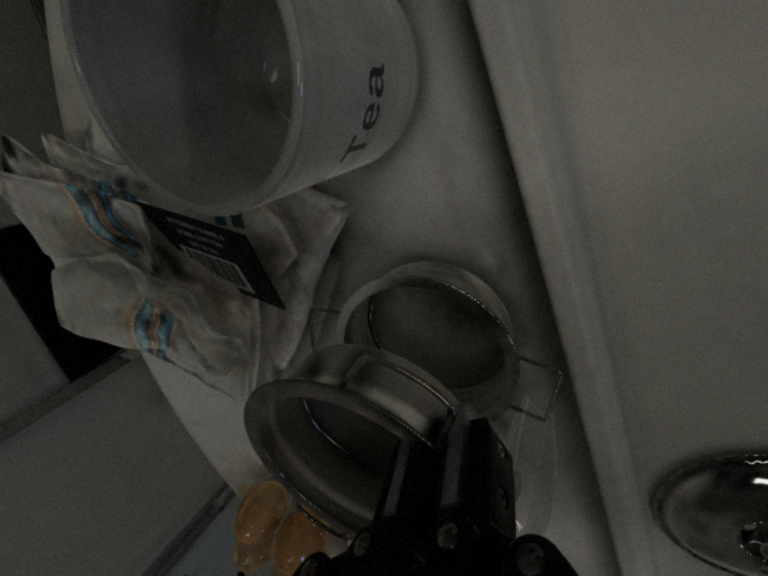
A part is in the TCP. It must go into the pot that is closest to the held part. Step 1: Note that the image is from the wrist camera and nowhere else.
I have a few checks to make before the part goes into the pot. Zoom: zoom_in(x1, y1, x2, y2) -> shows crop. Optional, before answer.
zoom_in(280, 206, 650, 576)
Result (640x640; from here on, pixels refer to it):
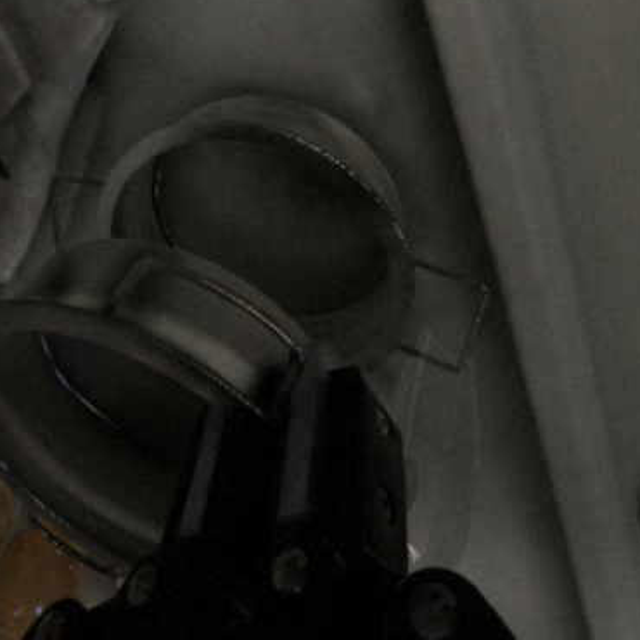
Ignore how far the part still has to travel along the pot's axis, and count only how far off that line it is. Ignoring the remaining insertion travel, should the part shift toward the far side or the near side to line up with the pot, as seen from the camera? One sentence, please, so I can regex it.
It should shift toward the near side.
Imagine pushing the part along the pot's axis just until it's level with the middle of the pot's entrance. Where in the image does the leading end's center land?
(224, 273)
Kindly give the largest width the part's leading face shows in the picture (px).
340 px
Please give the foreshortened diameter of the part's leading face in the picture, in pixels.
194 px
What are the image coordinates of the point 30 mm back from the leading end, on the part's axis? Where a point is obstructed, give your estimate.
(120, 473)
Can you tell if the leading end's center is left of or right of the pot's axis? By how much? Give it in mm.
left, 3.9 mm
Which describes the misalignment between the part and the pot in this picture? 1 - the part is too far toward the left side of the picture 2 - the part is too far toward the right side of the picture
1
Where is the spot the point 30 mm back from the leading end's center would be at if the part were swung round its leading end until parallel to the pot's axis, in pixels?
(123, 467)
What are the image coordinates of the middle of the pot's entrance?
(240, 270)
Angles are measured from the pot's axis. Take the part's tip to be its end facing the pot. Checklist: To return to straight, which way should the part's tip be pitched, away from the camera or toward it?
The tip should be pitched 6° away from the camera.
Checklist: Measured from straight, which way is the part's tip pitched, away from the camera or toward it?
The tip is pitched 6° toward the camera.
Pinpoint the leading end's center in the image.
(175, 366)
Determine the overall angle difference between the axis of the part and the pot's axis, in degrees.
6 deg
